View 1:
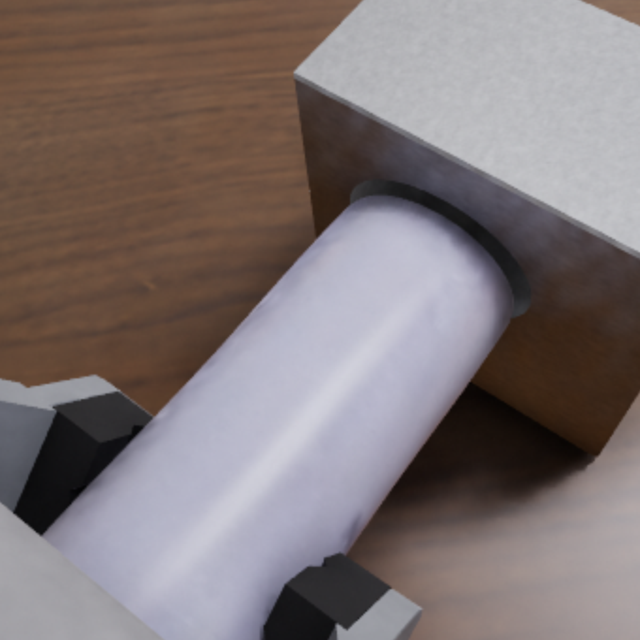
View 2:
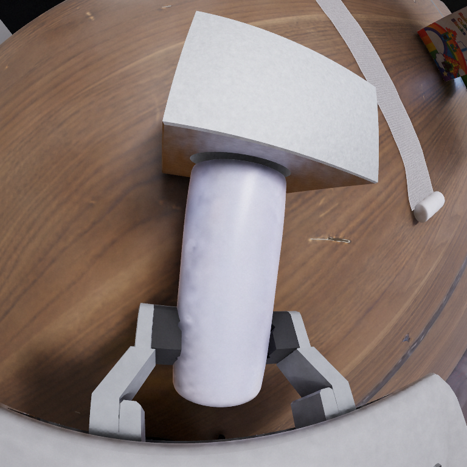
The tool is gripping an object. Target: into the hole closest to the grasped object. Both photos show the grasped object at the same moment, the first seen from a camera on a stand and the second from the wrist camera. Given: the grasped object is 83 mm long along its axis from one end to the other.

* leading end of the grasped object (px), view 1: (428,262)
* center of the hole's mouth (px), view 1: (436,251)
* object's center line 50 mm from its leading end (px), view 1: (247,487)
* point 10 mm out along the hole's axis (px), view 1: (405,292)
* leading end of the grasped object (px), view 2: (239,173)
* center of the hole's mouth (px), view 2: (240,166)
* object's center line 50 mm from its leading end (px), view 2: (225,310)
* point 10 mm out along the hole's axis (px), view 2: (237,193)
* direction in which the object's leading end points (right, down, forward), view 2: [0.10, -0.99, 0.06]
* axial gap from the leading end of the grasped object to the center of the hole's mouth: 0.0027 m
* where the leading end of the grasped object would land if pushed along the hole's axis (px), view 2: (240,166)
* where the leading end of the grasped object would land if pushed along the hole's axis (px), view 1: (436,251)
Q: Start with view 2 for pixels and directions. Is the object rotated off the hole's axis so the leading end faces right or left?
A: left
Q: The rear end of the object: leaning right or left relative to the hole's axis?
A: right
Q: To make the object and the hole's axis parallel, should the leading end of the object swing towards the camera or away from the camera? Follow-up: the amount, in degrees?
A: towards, 6.0 degrees
